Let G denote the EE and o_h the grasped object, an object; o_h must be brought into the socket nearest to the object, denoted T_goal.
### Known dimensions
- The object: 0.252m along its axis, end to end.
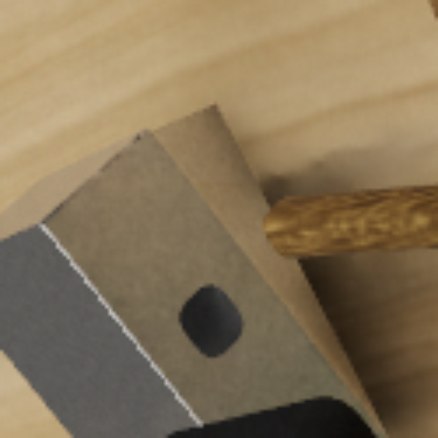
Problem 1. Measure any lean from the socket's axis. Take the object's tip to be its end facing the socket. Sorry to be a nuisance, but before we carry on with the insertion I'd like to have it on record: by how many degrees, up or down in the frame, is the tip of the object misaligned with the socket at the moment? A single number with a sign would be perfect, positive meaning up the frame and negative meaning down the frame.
+9°

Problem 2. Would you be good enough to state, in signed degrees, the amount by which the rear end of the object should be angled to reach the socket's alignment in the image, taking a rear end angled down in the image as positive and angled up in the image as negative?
-9°

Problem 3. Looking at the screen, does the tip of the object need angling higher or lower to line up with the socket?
Lower

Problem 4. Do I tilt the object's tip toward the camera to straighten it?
Yes.

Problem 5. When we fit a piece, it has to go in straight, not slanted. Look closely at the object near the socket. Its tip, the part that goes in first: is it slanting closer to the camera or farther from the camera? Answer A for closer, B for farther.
B

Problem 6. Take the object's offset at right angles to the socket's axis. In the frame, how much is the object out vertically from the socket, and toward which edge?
8.7 mm, toward the top edge

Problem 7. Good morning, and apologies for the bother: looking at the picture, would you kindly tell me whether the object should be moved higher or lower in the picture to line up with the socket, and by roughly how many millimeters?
Lower, by 8.7 mm
